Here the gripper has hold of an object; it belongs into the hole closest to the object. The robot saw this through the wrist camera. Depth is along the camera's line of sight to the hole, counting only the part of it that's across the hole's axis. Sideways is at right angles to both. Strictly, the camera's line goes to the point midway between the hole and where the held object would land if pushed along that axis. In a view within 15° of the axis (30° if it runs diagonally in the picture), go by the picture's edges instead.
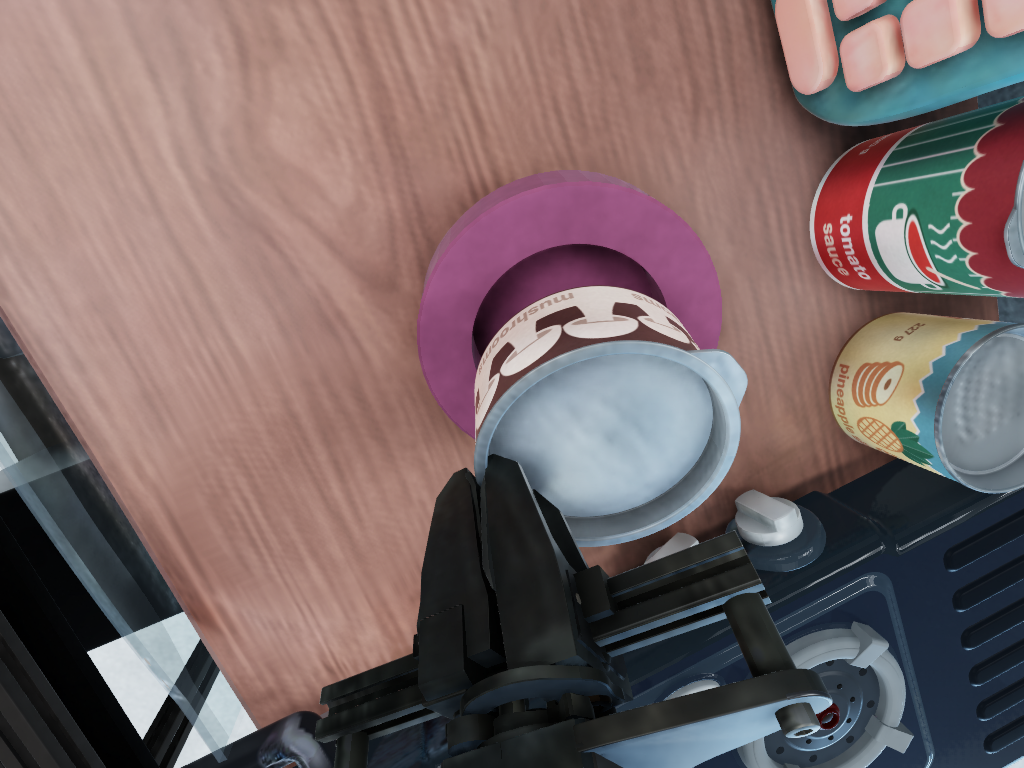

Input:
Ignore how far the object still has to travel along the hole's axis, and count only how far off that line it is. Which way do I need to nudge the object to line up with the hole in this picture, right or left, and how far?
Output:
Right, 0.8 mm
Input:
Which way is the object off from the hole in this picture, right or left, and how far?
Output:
Left, 0.8 mm
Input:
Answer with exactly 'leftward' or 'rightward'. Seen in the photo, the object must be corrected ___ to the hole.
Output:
rightward
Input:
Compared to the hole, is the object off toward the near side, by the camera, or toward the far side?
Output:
Toward the far side, 1.4 mm.
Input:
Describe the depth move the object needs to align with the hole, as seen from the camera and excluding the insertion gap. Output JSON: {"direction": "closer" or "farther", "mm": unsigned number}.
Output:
{"direction": "closer", "mm": 1.4}
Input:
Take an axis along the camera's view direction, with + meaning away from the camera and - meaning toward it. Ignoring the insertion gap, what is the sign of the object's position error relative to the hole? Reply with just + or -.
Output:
+
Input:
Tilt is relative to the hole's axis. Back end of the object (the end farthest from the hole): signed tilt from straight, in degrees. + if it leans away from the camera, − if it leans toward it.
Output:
4.3°
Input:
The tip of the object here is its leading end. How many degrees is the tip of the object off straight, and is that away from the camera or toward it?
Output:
4.3°, toward the camera
